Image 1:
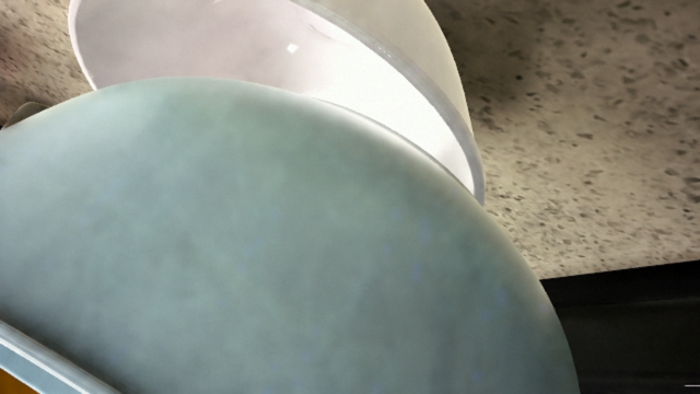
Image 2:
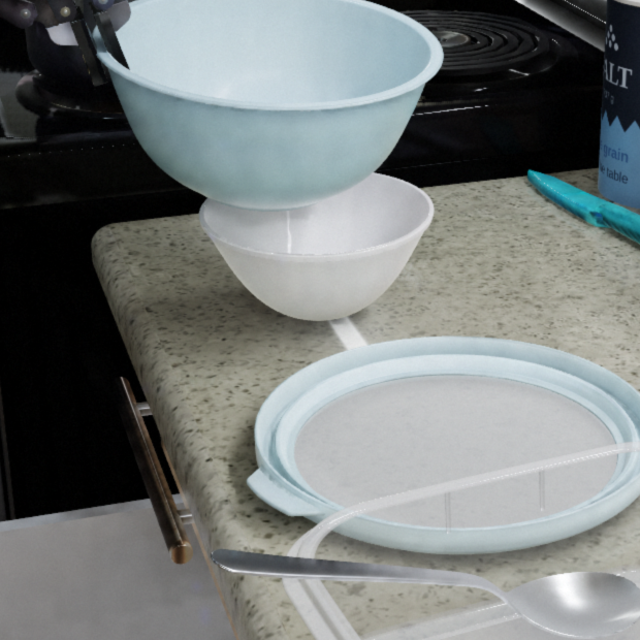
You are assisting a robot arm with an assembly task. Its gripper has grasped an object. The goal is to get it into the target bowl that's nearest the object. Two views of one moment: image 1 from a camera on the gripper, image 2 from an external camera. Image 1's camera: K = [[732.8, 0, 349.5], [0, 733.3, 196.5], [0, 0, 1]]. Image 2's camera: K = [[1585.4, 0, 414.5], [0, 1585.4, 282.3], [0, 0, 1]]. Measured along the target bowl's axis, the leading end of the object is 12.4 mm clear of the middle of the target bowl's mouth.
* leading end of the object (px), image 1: (360, 199)
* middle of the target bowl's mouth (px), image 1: (270, 133)
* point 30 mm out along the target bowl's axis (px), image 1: (223, 218)
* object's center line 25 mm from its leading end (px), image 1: (314, 274)
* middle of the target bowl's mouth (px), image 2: (316, 211)
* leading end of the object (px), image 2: (264, 180)
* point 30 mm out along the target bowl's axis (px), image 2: (315, 159)
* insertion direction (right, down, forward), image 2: [0.00, 0.92, 0.40]
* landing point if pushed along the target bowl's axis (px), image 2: (265, 201)
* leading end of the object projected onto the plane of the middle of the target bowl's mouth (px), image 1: (377, 162)
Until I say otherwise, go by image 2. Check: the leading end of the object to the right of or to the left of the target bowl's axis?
left
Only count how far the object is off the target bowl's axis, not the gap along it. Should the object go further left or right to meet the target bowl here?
right
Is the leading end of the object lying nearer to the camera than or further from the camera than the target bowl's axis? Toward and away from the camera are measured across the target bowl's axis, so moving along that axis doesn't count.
further
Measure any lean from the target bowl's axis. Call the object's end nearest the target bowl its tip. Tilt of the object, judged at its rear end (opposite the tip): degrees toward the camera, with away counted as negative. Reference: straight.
5°
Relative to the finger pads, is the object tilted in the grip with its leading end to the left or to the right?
left
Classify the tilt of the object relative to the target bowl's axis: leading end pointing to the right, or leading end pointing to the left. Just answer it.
left
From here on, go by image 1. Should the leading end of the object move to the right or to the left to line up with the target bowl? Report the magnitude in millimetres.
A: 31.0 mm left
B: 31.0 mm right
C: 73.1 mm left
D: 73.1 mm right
A
